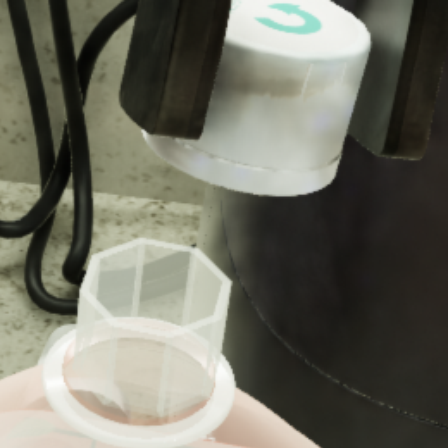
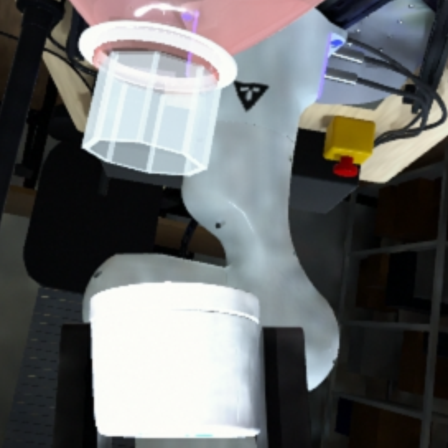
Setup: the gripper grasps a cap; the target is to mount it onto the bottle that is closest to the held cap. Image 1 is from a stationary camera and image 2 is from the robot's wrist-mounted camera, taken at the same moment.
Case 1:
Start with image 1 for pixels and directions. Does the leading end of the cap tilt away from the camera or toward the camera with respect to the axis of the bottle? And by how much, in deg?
12° toward
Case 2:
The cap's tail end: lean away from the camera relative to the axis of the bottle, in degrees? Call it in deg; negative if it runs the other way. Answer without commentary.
12
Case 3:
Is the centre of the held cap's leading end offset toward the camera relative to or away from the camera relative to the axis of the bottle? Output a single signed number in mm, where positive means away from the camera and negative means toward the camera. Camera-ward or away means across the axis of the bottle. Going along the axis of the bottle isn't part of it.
4.4
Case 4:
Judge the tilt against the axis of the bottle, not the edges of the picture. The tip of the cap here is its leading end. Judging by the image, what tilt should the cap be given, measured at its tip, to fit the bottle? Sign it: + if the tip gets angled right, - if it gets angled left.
7°
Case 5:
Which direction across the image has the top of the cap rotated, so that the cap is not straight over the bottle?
Right
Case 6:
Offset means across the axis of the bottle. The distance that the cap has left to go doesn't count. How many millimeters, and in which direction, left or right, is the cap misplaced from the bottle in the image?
10.1 mm, right
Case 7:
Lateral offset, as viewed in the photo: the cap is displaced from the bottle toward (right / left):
Right
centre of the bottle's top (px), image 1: (156, 286)
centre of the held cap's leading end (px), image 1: (238, 150)
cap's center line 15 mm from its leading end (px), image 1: (262, 63)
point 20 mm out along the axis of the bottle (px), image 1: (168, 190)
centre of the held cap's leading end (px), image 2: (174, 301)
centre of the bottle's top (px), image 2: (144, 158)
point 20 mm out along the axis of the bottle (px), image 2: (124, 258)
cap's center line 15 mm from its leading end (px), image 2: (173, 386)
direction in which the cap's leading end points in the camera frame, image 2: [0.00, -0.91, 0.41]
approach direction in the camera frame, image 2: [0.17, -0.95, 0.26]
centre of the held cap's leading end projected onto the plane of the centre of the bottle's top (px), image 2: (199, 165)
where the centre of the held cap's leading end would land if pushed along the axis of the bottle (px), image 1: (220, 277)
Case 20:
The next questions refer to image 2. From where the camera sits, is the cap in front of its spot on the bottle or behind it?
in front
